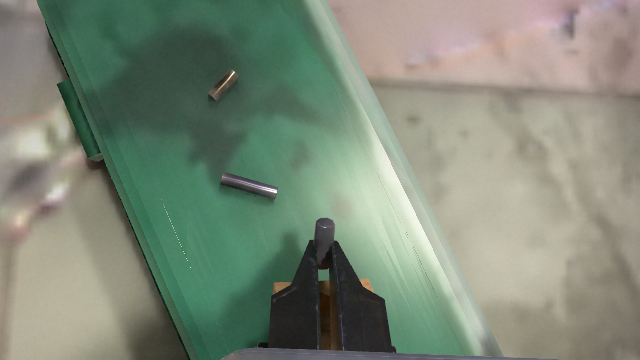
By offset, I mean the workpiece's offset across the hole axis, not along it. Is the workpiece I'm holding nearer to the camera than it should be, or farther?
It's farther than it should be.
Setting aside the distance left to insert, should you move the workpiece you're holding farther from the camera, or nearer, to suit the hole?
Nearer
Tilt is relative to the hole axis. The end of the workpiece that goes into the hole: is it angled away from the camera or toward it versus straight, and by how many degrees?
Away from the camera, 5°
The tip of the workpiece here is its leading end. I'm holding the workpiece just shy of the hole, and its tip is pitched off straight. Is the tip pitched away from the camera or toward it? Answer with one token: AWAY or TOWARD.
AWAY
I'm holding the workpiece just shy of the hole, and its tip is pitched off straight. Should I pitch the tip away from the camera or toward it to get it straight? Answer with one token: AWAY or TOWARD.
TOWARD
